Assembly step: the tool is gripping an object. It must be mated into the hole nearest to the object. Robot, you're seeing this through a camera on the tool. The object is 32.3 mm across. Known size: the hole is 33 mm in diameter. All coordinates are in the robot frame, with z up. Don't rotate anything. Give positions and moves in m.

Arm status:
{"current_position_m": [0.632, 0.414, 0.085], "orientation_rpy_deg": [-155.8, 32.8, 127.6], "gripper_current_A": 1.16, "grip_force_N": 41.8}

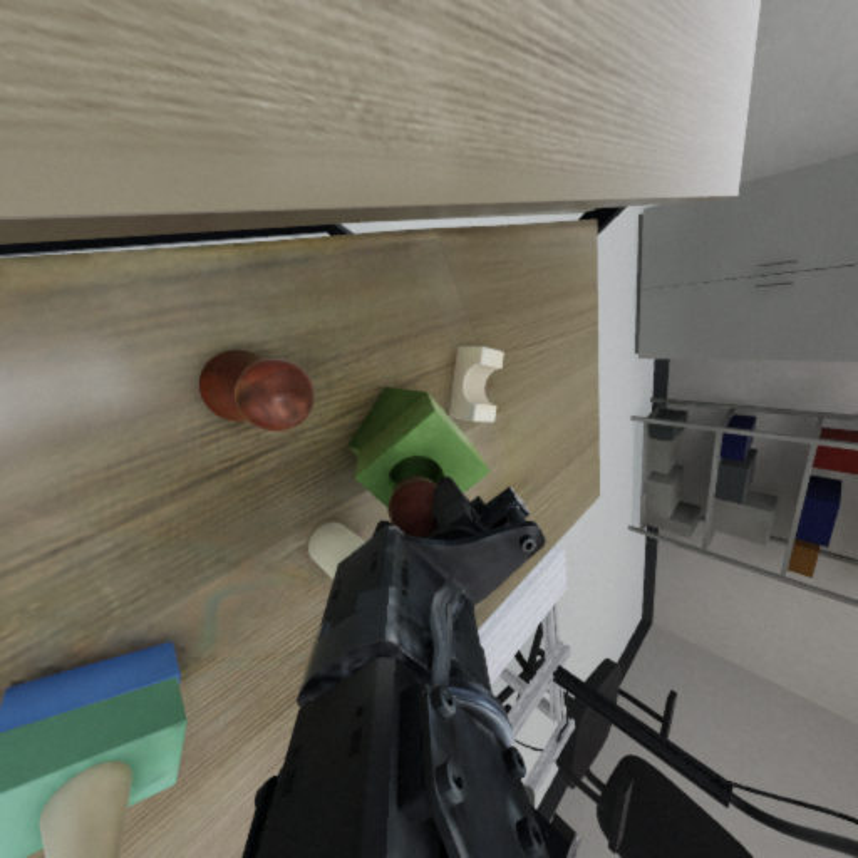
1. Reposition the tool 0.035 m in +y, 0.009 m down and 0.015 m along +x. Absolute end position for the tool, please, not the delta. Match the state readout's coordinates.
[0.647, 0.449, 0.076]
